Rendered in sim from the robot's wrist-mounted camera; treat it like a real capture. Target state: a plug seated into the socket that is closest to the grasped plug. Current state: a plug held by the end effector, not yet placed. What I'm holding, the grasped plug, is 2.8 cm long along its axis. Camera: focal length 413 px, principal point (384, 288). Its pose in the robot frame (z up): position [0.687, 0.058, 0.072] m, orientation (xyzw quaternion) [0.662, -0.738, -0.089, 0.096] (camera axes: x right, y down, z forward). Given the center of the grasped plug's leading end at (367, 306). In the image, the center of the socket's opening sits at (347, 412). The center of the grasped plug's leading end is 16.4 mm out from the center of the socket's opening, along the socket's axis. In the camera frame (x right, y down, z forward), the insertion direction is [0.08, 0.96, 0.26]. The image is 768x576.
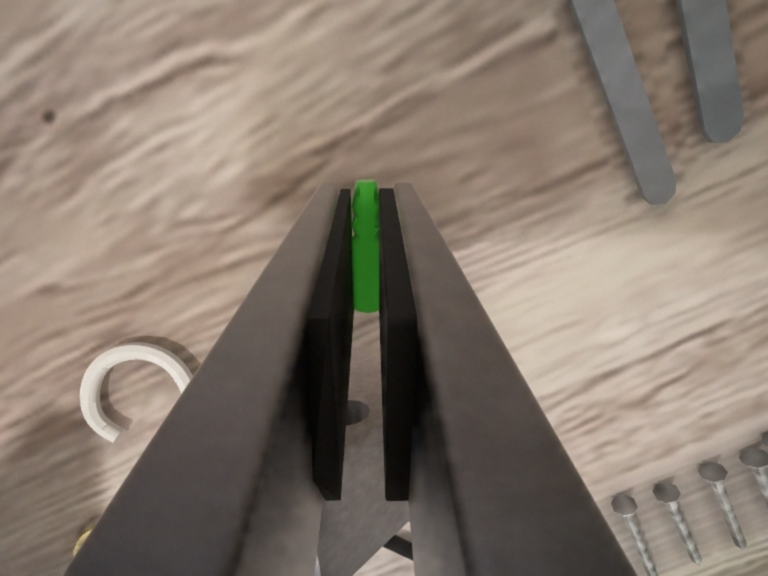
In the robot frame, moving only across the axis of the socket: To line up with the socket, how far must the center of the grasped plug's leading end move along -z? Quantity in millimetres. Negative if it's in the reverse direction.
-16.6
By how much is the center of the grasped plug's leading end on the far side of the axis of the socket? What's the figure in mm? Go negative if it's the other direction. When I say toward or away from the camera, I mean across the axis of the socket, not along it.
+16.2
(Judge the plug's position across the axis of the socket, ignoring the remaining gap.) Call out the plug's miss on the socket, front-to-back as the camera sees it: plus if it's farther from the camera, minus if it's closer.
+16.2 mm
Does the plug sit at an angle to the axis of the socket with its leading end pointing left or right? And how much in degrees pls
Left, 4 deg
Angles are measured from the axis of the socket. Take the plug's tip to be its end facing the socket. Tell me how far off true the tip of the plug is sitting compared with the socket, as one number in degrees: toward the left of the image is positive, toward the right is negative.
4°
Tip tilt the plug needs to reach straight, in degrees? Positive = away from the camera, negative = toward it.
-9°
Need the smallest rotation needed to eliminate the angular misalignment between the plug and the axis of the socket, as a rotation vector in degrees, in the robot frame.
[0, 9, 5]
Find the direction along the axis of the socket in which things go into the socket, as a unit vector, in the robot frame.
[-1.00, 0.02, 0.00]
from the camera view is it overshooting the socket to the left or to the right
to the right
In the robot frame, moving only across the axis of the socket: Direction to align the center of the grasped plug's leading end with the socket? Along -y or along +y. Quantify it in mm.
+y, 5.4 mm
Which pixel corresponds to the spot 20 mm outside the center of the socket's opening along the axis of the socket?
(335, 317)
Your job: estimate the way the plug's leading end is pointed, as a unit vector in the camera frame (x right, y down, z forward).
[0.00, 0.91, 0.41]
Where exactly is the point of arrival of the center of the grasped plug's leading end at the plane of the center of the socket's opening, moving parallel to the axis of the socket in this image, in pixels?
(374, 371)
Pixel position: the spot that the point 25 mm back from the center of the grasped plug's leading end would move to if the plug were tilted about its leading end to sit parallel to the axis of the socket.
(357, 194)
